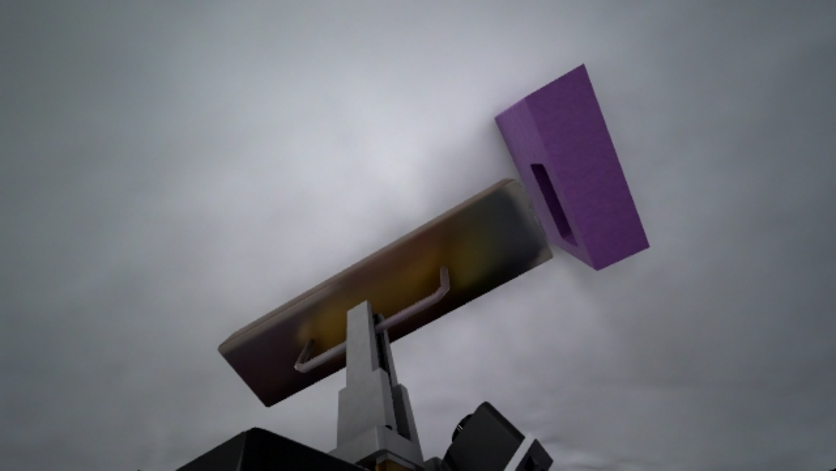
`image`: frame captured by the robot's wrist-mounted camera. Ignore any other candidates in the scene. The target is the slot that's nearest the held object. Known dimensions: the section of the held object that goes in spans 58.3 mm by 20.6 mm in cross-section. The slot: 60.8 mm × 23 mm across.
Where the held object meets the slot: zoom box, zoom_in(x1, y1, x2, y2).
zoom_in(280, 40, 670, 430)
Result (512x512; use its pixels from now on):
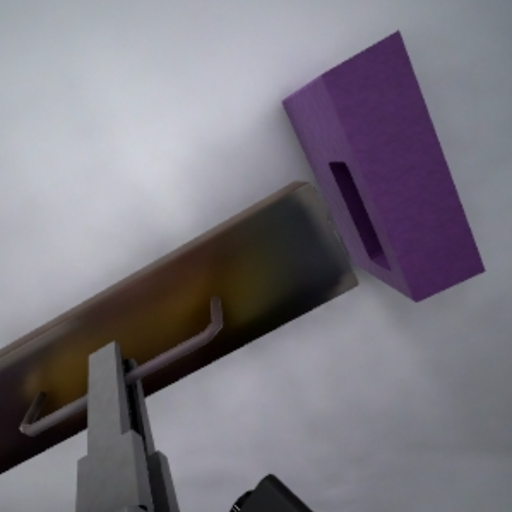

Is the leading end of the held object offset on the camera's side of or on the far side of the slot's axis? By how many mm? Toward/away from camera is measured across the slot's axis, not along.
Unclear from this view: probably between 13.0 mm to the camera's side and 2.0 mm to the camera's side. A closer look or another angle would help.

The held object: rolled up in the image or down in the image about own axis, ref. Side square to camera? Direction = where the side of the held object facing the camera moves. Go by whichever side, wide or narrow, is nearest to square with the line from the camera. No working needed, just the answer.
down

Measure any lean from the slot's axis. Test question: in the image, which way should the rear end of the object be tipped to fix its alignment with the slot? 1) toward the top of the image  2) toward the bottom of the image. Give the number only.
1

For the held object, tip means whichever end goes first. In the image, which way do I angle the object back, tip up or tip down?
Tip down
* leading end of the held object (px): (329, 230)
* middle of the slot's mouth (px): (359, 216)
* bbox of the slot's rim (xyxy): [327, 162, 392, 273]
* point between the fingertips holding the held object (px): (113, 361)
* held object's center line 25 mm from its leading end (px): (284, 255)
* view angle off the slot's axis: 72 degrees
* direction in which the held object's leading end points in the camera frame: [0.87, -0.49, -0.10]
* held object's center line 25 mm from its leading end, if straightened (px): (283, 254)
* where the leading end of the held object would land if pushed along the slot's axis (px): (363, 213)
